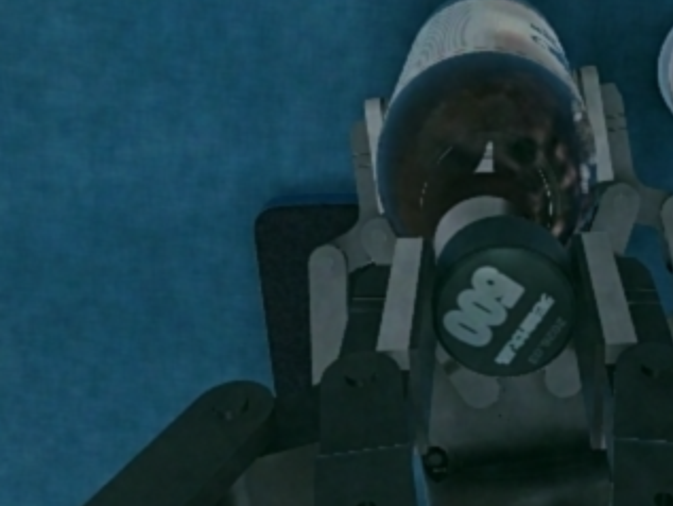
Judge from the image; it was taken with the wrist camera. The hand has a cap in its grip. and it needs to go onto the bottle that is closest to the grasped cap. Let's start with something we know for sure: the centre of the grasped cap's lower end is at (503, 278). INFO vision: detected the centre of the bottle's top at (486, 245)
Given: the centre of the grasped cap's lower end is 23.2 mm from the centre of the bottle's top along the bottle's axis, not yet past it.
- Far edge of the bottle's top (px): (487, 292)
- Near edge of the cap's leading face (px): (502, 214)
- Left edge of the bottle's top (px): (433, 246)
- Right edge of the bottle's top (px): (539, 244)
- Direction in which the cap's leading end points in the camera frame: [0.00, -0.33, 0.95]
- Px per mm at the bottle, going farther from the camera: 4.0
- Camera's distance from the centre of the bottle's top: 20.3 cm
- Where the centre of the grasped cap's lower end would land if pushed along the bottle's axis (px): (501, 233)

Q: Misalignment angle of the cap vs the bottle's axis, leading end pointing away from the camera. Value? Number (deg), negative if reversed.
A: 0

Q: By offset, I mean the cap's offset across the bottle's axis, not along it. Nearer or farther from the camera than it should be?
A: nearer

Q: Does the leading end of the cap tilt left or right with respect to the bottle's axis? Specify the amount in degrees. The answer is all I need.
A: 0°
